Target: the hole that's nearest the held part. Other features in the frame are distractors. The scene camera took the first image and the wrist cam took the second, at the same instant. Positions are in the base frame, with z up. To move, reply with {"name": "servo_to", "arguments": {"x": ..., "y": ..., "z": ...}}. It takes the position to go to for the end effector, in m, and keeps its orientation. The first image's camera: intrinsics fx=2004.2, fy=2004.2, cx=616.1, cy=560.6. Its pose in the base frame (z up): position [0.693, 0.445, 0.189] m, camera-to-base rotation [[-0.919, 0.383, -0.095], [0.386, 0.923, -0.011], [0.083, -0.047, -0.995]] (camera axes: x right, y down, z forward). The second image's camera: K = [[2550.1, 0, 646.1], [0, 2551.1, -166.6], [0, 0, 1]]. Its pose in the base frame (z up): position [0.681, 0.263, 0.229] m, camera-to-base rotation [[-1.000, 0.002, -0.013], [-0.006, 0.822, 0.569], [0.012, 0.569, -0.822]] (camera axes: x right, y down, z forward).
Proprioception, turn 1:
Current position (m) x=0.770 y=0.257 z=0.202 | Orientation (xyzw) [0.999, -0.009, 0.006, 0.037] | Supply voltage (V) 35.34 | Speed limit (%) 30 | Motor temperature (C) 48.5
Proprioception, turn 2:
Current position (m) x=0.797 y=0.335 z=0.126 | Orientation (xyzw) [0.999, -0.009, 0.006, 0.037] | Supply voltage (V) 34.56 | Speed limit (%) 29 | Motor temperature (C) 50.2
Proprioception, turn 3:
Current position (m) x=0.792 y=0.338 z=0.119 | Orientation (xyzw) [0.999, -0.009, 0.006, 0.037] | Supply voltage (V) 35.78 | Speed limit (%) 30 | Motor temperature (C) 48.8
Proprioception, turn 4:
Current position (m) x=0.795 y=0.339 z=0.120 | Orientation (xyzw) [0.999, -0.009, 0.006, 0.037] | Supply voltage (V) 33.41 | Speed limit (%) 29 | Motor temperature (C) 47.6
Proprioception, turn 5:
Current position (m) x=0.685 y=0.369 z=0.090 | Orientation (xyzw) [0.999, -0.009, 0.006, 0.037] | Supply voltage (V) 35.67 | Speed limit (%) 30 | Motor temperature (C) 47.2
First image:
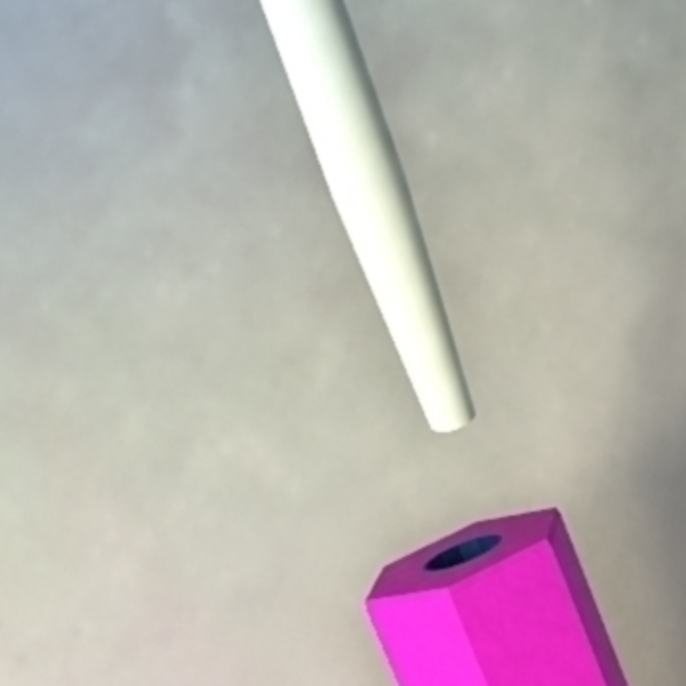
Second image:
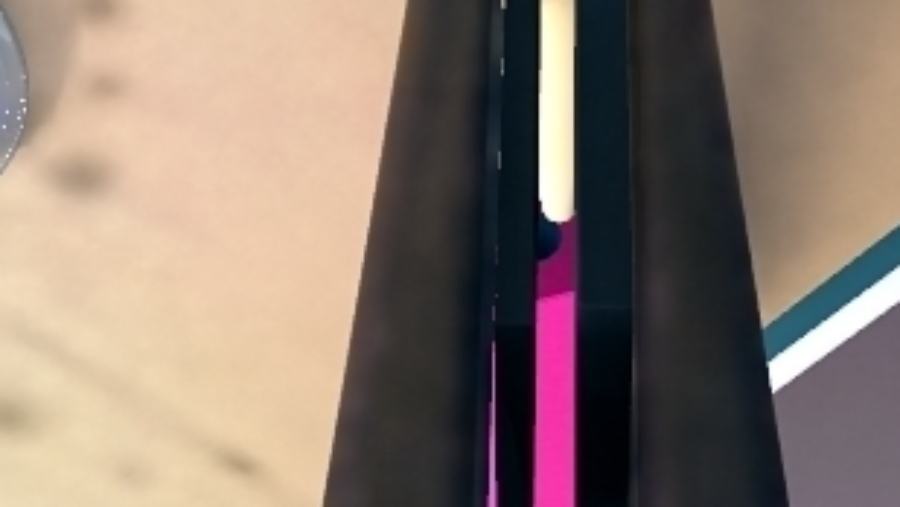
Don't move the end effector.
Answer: {"name": "servo_to", "arguments": {"x": 0.685, "y": 0.369, "z": 0.090}}
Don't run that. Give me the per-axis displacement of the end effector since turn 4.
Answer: x=-0.110 y=0.030 z=-0.030
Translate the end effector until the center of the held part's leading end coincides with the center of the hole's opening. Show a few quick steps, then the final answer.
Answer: Now at x=0.685 y=0.369 z=0.090
Move by x=0.003 y=0.008 z=-0.005
x: 0.685 + 0.003 = 0.688
y: 0.369 + 0.008 = 0.377
z: 0.090 - 0.005 = 0.085
So: {"name": "servo_to", "arguments": {"x": 0.688, "y": 0.377, "z": 0.085}}
